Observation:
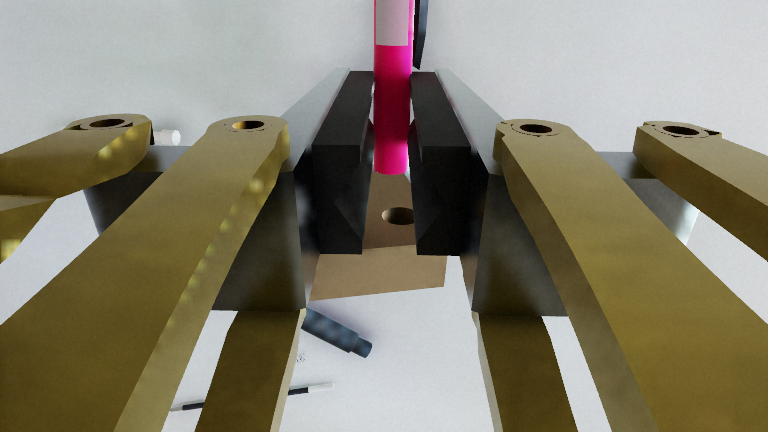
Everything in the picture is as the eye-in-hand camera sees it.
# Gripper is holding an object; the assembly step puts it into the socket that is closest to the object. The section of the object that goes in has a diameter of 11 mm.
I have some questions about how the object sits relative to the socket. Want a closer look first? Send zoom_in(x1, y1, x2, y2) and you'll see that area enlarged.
zoom_in(260, 30, 520, 290)
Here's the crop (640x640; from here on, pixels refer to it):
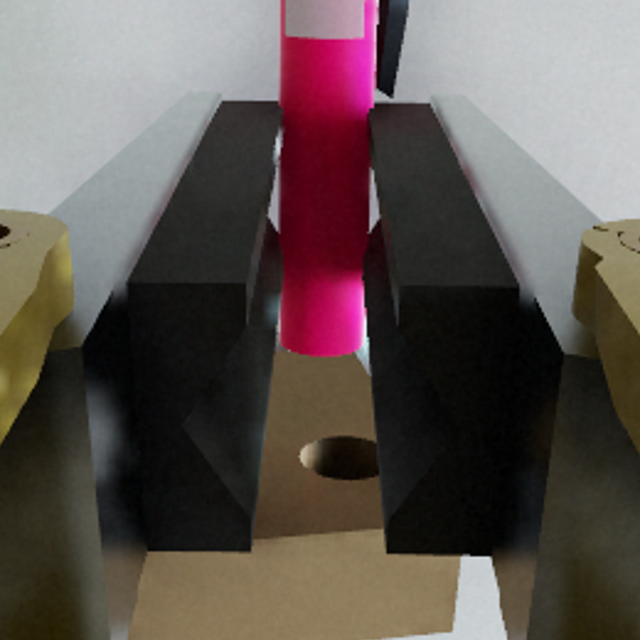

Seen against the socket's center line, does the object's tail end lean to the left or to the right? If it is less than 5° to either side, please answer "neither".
neither

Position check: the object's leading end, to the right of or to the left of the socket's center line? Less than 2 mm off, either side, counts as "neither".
left

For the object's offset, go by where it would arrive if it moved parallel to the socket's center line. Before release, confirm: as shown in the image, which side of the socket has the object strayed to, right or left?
Left

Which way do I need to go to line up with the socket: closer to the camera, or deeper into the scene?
Closer to the camera.

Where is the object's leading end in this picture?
[321, 340]

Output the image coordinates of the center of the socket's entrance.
[346, 457]

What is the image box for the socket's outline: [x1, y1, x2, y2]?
[300, 436, 393, 480]

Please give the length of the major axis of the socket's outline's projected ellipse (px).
93 px

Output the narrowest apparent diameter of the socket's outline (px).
43 px

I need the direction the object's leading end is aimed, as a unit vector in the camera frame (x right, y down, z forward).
[-0.01, 0.89, 0.46]

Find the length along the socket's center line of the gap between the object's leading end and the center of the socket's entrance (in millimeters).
15.6 mm

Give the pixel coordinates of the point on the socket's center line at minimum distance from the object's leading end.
[351, 348]

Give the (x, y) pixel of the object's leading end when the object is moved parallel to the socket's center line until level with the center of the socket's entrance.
[317, 448]

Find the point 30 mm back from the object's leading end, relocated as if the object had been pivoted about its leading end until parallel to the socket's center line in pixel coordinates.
[329, 98]

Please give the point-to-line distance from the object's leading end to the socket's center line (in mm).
4.6 mm

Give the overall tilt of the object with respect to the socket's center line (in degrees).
1°
